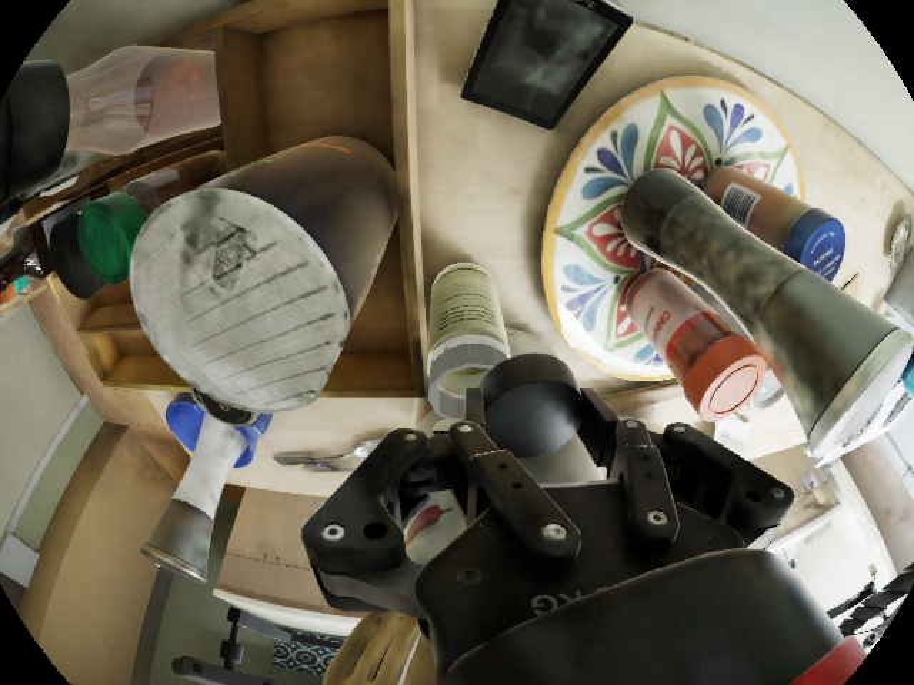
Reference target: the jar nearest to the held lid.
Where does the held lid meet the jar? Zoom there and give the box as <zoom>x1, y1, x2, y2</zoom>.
<zoom>400, 260, 680, 540</zoom>
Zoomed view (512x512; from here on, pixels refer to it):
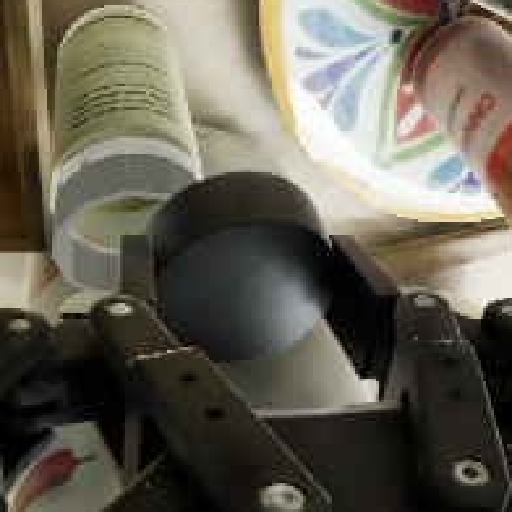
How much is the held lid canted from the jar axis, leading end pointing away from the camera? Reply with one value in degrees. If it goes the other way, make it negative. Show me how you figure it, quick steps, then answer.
If it were straight, the held lid would be seen about 48° from end-on
It's seen about 42° from end-on
Its back end leans 48 - 42 = 6° closer to the camera, so its leading end points farther from the camera
Final answer: 6
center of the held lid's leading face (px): [230, 248]
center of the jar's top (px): [133, 251]
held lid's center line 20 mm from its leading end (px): [245, 300]
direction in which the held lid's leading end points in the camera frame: [-0.03, -0.52, 0.85]
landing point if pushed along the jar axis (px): [228, 235]
